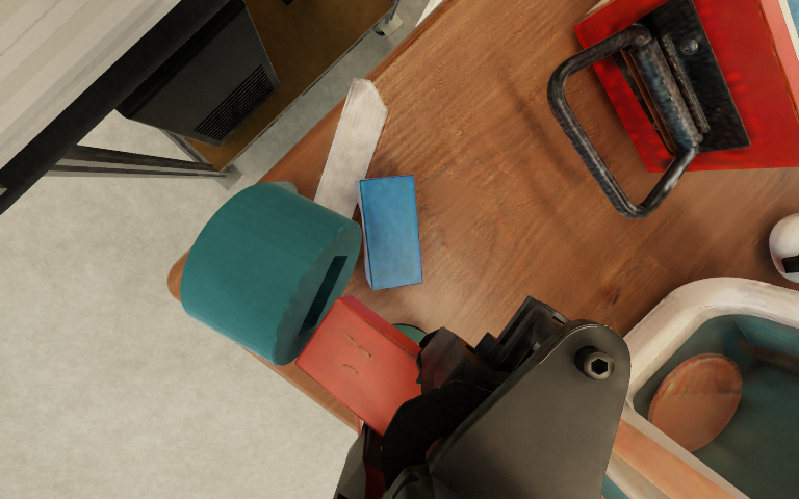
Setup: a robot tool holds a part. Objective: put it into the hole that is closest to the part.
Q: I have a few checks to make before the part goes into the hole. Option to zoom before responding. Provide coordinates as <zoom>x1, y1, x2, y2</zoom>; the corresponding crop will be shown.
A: <zoom>160, 190, 410, 440</zoom>
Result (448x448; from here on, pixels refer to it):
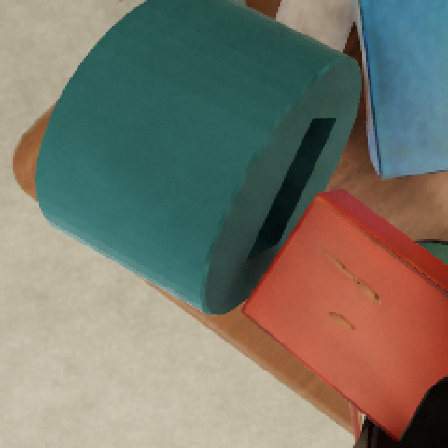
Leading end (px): [292, 246]
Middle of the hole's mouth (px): [294, 185]
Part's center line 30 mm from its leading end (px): [410, 339]
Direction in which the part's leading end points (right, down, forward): [-0.81, -0.55, 0.20]
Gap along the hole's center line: 5 mm
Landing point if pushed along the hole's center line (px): [269, 233]
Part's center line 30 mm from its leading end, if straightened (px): [423, 316]
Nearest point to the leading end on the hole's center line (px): [317, 197]
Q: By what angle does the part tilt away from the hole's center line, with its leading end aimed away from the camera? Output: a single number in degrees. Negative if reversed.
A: 2
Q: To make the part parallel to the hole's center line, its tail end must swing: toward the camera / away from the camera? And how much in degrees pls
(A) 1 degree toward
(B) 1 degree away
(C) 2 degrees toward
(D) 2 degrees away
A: D
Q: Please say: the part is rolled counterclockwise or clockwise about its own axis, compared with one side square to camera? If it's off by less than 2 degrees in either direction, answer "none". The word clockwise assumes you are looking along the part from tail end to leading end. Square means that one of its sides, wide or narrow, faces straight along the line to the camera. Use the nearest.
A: Counterclockwise
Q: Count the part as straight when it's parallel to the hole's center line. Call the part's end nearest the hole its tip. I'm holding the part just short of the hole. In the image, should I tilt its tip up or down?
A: Down
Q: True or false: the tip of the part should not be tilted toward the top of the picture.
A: True
